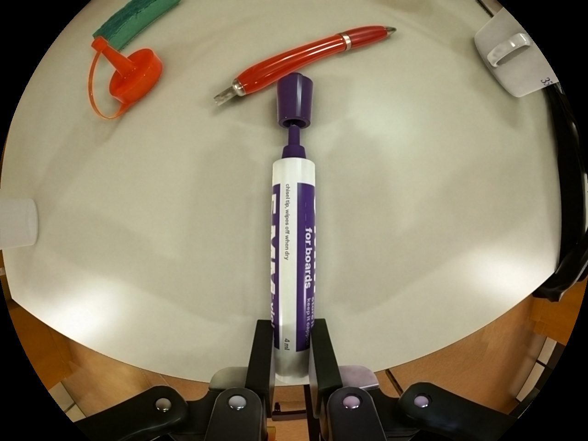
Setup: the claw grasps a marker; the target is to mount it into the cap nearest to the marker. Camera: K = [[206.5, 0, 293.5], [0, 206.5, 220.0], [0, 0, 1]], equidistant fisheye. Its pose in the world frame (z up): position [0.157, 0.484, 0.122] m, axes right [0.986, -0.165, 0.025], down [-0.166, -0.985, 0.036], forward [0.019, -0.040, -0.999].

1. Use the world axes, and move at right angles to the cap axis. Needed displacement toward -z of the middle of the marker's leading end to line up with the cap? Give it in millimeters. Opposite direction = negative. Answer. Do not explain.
7.7

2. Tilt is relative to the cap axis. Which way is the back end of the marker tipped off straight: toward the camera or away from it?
The back end is tipped toward the camera.

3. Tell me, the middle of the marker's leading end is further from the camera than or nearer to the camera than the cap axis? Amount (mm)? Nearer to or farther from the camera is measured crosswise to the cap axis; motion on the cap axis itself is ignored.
Nearer, 7.7 mm

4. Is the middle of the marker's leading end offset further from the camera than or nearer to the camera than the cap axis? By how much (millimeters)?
Nearer, 7.7 mm

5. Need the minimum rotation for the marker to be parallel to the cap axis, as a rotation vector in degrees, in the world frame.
[6, -1, 0]

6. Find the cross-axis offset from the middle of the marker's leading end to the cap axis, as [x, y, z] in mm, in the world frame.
[0.2, 0.0, -7.7]

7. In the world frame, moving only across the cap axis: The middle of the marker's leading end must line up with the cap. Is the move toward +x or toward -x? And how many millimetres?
+x, 0.2 mm

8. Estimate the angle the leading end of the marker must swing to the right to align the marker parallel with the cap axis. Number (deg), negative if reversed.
1

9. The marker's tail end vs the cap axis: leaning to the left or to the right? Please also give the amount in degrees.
Right, 1°
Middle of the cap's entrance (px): (294, 123)
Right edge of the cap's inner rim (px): (306, 124)
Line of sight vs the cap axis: 66°
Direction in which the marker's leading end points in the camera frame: [0.01, -1.00, 0.07]
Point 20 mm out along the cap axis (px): (293, 163)
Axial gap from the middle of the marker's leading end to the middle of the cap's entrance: 3.8 mm
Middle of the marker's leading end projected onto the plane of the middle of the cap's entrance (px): (294, 117)
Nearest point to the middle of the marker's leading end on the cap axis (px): (294, 131)
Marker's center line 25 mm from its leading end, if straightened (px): (293, 180)
